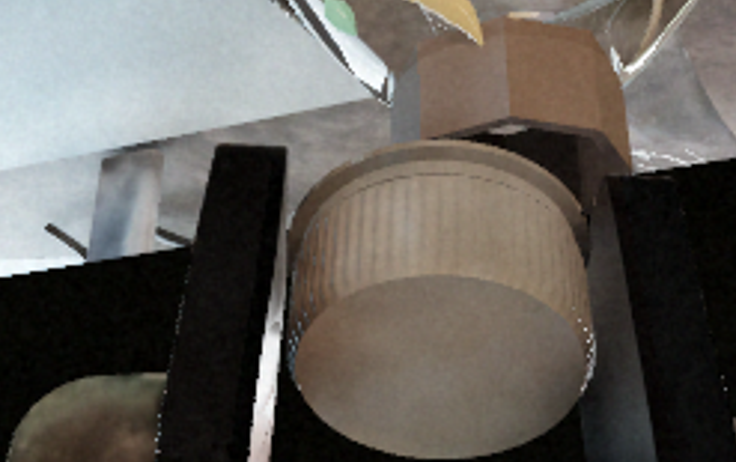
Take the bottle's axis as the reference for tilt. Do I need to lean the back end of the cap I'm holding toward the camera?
No.
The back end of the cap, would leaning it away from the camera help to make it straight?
Yes
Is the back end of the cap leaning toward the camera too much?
Yes
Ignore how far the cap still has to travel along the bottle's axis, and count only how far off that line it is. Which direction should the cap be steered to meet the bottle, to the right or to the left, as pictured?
It should be steered to the right.
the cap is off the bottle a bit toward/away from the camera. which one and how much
away, 1.5 mm
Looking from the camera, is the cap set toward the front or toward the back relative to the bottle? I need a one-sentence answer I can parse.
It is set toward the back.
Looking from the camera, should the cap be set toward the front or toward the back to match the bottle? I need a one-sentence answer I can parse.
It should be set toward the front.
